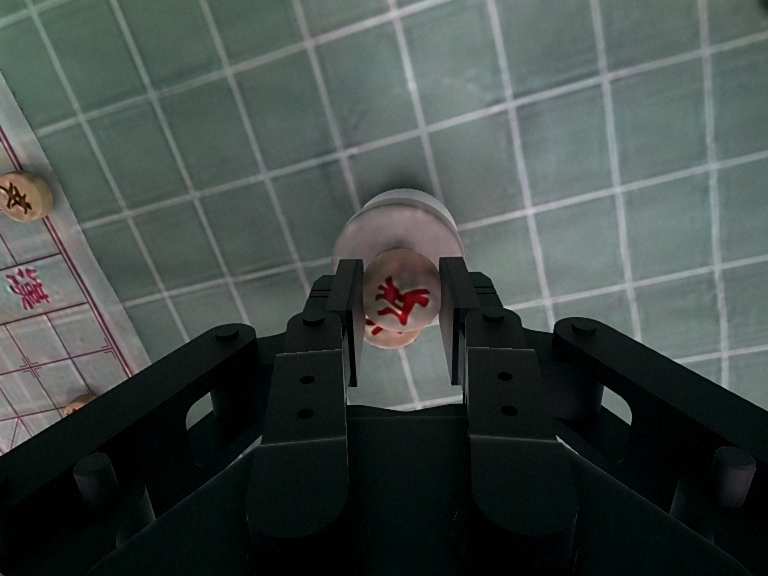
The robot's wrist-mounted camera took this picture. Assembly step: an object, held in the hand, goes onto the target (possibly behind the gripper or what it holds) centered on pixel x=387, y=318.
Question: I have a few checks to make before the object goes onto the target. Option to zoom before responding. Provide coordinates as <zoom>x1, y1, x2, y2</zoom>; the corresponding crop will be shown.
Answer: <zoom>280, 120, 580, 420</zoom>
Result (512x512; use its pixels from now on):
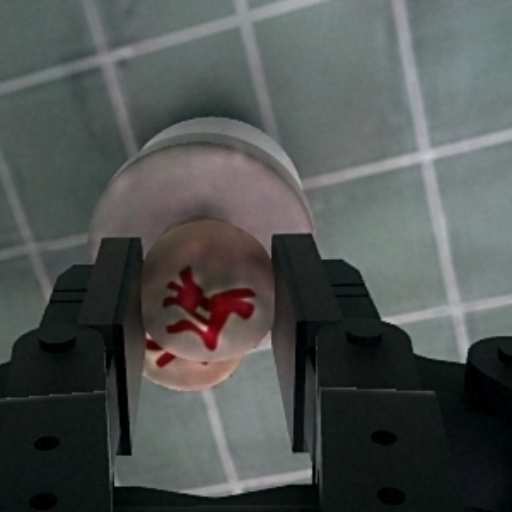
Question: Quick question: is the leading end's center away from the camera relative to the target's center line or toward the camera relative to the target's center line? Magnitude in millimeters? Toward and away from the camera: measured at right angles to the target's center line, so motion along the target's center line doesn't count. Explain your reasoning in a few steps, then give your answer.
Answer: Leading end at x=207, y=279, target at x=183, y=338
Gap along the axis ≈ 5.3 mm
Pushed straight on, it lands at x=209, y=268
Its miss has a component of 73.7 px toward the camera
Scale that way ≈ 4.69 px/mm
Offset = 73.7 / 4.69 = 15.7 mm
So: Toward, 15.7 mm
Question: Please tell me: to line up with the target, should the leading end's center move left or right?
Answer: Left
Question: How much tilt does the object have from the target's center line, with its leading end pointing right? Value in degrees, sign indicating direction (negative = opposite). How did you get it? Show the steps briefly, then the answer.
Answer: Leading end at x=207, y=279
10 mm back along its center line: x=208, y=306
If it were straight, that would be at x=202, y=301
The difference has a component of 6.6 px right
At about 5.73 px/mm, that's 6.6 / 5.73 = 1.2 mm
Its back end leans asin(1.2 / 10) = 7° that way, so its leading end points left
So: -7
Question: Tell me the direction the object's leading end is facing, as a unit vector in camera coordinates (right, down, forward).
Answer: [0.02, -0.49, 0.87]
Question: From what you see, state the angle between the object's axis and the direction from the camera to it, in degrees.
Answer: 29 degrees
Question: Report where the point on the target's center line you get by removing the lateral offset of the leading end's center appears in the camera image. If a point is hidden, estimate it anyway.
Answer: x=180, y=350
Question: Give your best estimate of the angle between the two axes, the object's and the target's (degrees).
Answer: 8 degrees
